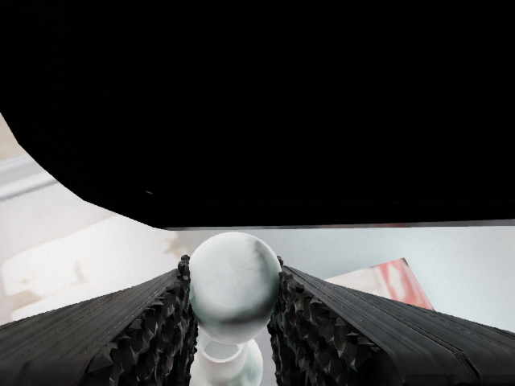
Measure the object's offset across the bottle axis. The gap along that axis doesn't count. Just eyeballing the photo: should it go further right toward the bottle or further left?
It should go further left.
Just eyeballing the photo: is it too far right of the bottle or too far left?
It's too far right.
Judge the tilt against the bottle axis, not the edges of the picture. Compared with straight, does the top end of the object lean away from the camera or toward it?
toward
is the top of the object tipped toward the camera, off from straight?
yes
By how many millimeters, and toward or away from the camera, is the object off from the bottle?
2 mm away from the camera.
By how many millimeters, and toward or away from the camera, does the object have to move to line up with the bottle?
2 mm toward the camera.
